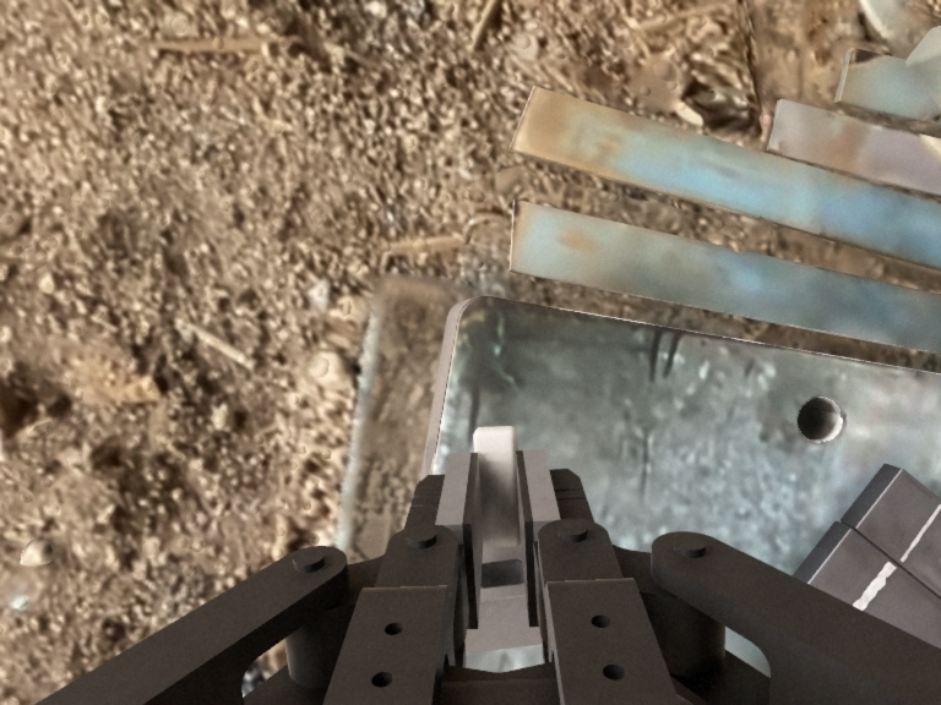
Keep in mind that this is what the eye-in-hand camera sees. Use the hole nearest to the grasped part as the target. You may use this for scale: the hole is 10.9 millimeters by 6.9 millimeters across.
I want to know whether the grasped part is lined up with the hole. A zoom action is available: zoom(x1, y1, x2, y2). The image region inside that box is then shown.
zoom(400, 400, 650, 650)
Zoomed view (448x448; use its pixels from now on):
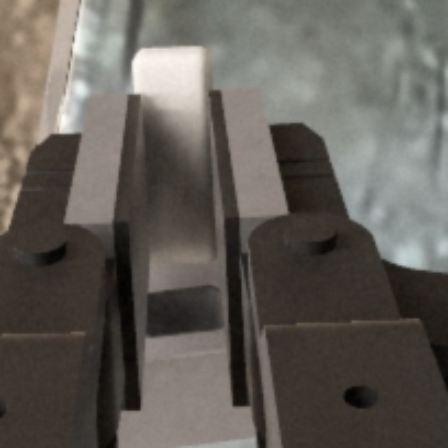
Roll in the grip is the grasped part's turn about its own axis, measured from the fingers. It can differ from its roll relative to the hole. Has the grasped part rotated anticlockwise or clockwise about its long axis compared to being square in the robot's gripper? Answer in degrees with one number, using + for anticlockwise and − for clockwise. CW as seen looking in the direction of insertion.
-6
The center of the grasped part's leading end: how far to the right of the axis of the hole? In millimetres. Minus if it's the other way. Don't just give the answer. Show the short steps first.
Leading end at (182, 257), hole at (180, 311)
Gap along the axis ≈ 7.6 mm
Pushed straight in, it lands at (184, 296)
Its miss has a component of 4.7 px to the right
Scale that way ≈ 7.41 px/mm
Offset = 4.7 / 7.41 = 0.6 mm
Answer: 0.6
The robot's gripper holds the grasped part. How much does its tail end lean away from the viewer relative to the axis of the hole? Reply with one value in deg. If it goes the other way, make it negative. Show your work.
If it were straight, the grasped part would be seen about 41° from end-on
It's seen about 69° from end-on
Its tail end leans 69 - 41 = 28° away from the viewer, so its leading end points toward the viewer
Answer: 28
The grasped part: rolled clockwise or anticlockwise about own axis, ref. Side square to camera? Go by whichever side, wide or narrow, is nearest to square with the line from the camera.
clockwise
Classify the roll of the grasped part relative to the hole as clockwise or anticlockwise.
clockwise
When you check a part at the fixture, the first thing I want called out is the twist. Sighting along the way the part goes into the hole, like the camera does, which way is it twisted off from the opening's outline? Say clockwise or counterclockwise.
clockwise
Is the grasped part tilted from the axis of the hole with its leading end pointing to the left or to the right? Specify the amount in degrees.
0°
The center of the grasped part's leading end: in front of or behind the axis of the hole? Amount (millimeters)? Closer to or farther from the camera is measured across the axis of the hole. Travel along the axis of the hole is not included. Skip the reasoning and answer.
behind, 2.4 mm
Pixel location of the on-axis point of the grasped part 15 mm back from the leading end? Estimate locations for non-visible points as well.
(176, 147)
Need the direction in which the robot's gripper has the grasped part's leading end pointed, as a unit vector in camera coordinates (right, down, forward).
[0.06, 0.99, 0.10]
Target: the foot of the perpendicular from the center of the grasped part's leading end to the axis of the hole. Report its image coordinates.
(178, 272)
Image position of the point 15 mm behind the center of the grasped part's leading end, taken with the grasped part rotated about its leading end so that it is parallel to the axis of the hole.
(178, 175)
